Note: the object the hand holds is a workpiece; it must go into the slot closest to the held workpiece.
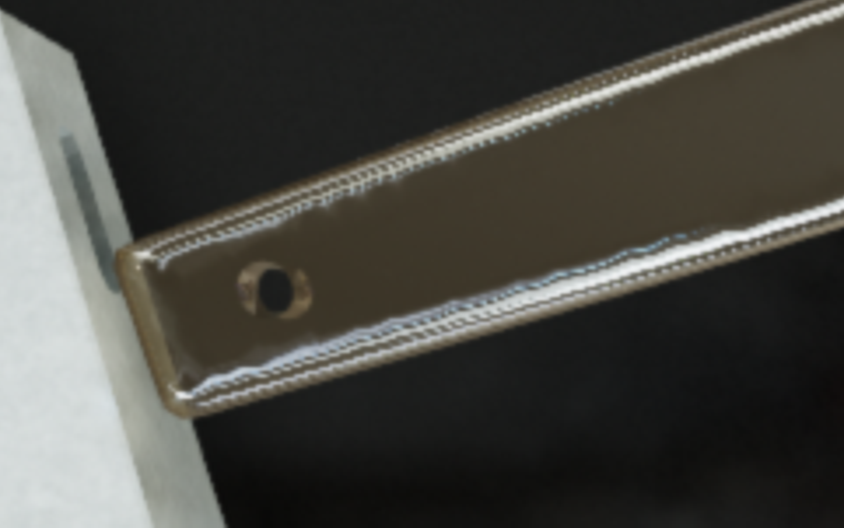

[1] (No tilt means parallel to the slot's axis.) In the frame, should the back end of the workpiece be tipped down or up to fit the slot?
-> down
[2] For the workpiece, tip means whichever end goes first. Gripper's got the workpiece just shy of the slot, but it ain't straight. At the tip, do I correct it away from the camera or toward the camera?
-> Toward
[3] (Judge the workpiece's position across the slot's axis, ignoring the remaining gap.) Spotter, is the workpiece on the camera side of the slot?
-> Yes
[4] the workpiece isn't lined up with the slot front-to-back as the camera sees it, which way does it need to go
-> back, away from the camera
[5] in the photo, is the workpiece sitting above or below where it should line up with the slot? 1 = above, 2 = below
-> 2
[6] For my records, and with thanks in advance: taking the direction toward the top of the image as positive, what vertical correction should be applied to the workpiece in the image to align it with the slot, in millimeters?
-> +12.4 mm
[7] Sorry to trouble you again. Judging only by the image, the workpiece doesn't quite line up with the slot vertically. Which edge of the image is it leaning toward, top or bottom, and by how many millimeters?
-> Bottom, 12.4 mm
